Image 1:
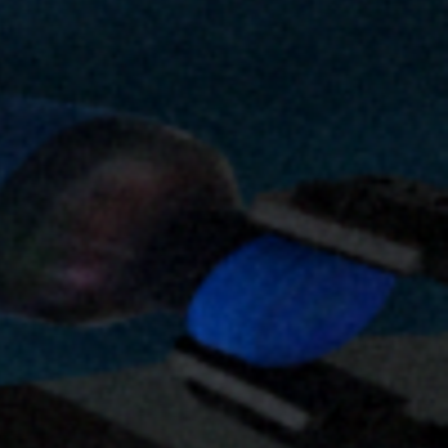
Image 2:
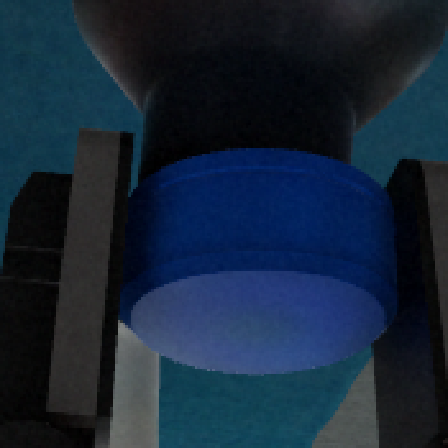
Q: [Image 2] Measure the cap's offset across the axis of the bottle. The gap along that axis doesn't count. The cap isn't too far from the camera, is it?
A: No, it isn't.
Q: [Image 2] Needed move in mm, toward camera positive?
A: -2.0 mm
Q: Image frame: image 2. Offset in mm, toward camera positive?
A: 2.0 mm
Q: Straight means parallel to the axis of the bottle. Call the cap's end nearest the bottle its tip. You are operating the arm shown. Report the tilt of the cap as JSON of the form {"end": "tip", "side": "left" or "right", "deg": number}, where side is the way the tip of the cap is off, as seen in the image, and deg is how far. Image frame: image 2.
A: {"end": "tip", "side": "left", "deg": 5}
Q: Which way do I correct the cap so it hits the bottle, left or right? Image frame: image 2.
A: left
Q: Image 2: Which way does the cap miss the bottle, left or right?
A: right
